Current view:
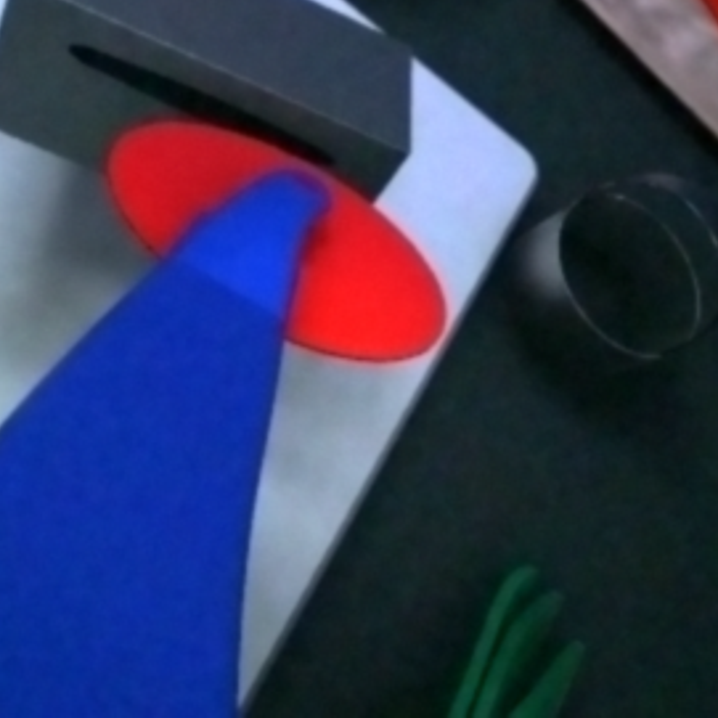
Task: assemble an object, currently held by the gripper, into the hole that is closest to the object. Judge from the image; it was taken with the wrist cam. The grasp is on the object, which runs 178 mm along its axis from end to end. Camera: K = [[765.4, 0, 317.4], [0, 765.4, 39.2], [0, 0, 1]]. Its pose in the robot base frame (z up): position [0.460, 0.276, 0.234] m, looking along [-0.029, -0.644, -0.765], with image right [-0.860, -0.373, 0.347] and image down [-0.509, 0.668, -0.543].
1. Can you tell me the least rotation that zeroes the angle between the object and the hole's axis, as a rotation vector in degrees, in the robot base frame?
[-18, -5, 5]
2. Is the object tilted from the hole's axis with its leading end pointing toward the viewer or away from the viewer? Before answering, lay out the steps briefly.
If it were straight, the object would be seen about 41° from end-on
It's seen about 21° from end-on
Its back end leans 41 - 21 = 20° toward the viewer, so its leading end points away from the viewer
Answer: away
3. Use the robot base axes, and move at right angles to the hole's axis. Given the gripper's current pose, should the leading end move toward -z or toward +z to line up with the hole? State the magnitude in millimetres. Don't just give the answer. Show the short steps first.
Move to the right ≈ -21.6 mm, along [-0.97, -0.20, 0.14]
Move away from the viewer ≈ 2.6 mm, along [-0.20, 0.30, -0.93]
z: -21.6 × 0.14 + 2.6 × -0.93 = -5.4 mm
Answer: 5.4 mm -z
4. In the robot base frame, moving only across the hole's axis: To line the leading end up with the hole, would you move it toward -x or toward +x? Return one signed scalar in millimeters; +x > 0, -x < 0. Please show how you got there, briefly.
Move to the right ≈ -21.6 mm, along [-0.97, -0.20, 0.14]
Move away from the viewer ≈ 2.6 mm, along [-0.20, 0.30, -0.93]
x: -21.6 × -0.97 + 2.6 × -0.2 = 20.4 mm
Answer: 20.4
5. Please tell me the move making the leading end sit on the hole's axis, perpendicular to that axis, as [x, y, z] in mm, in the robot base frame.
[20.4, 5.1, -5.5]
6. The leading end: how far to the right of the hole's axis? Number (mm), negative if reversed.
21.6
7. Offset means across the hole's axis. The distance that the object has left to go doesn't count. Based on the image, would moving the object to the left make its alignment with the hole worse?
No
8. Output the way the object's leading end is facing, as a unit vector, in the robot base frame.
[0.03, -0.79, -0.61]
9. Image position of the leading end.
(297,158)
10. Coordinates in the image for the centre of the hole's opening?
(205,107)
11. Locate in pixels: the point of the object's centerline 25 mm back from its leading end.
(285,210)
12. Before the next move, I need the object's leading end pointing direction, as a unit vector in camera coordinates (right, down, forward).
[0.05, -0.21, 0.98]
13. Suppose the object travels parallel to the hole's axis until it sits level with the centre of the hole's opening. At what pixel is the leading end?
(303,126)
